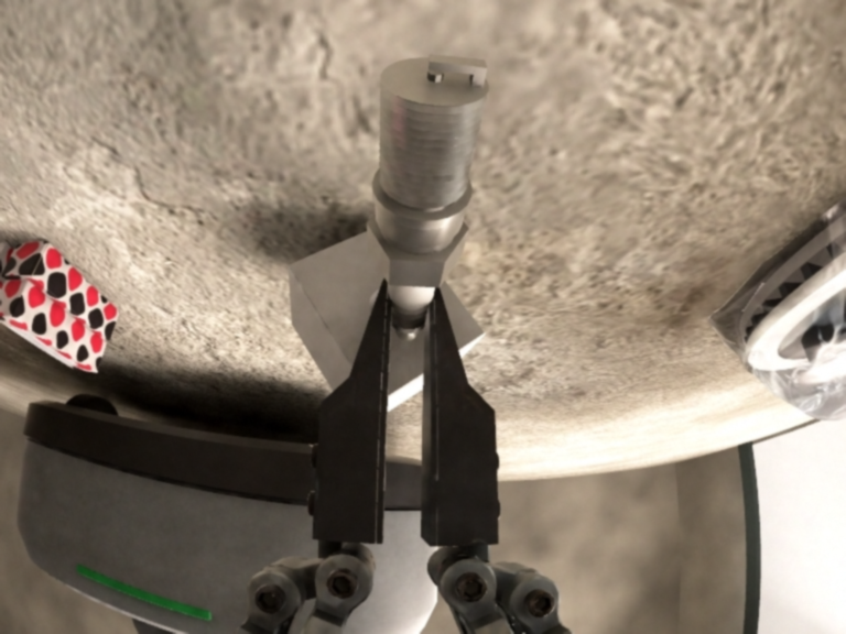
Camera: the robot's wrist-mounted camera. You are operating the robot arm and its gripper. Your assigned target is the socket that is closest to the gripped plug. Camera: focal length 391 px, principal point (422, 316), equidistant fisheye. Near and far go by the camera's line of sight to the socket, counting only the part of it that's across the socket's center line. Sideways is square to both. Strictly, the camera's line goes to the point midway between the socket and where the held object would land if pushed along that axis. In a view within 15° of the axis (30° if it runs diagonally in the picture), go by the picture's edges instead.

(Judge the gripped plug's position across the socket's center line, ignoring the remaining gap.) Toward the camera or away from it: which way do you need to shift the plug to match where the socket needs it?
Away

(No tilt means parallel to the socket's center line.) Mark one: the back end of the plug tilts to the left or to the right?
left

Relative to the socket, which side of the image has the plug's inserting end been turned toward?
Right

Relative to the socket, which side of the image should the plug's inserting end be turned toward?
Left

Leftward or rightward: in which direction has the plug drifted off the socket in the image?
Rightward

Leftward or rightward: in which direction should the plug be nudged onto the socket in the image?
Leftward

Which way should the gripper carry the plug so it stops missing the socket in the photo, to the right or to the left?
It should carry it to the left.
